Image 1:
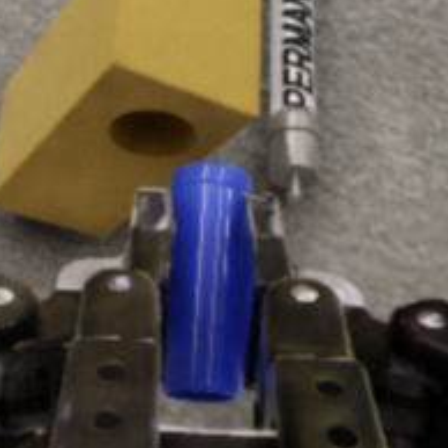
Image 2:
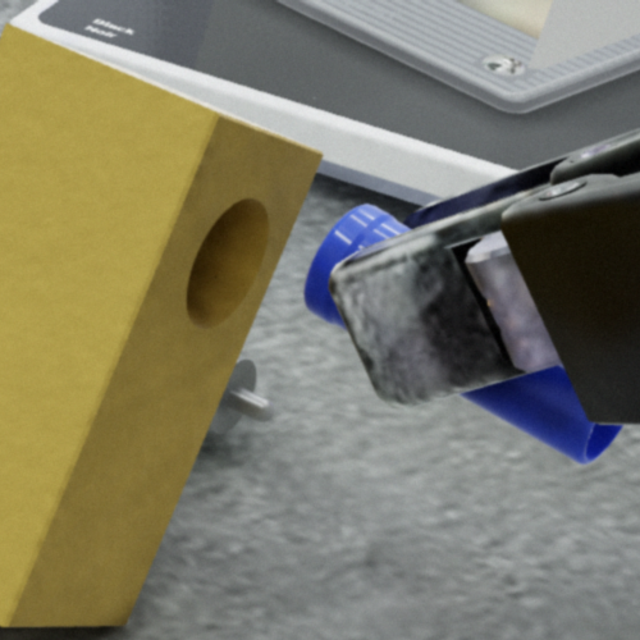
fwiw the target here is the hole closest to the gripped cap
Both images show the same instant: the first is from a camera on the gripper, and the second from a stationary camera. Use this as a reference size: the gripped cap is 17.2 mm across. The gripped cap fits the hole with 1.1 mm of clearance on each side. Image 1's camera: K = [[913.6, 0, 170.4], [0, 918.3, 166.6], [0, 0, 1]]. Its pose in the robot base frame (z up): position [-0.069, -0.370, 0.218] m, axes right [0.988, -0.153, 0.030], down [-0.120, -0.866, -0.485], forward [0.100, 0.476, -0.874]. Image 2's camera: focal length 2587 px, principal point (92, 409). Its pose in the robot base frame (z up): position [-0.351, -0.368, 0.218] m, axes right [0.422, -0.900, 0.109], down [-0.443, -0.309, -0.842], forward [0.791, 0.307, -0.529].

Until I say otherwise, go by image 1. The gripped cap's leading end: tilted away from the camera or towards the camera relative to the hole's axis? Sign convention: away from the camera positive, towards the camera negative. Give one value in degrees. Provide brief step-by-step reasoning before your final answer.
If it were straight, the gripped cap would be seen about 61° from end-on
It's seen about 68° from end-on
Its back end leans 68 - 61 = 7° away from the camera, so its leading end points towards the camera
Answer: -7
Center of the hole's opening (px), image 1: (152, 134)
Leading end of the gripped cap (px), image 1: (210, 176)
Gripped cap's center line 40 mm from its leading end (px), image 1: (201, 368)
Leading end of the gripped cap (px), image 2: (337, 256)
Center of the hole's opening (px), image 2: (228, 264)
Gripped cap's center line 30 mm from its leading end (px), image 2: (517, 359)
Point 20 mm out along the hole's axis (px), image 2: (349, 319)
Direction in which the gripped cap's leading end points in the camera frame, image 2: [-0.77, -0.49, 0.40]
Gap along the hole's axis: 9.6 mm
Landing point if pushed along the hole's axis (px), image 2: (280, 231)
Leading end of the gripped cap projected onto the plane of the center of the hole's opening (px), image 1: (212, 137)
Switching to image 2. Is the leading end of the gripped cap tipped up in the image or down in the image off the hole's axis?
Up
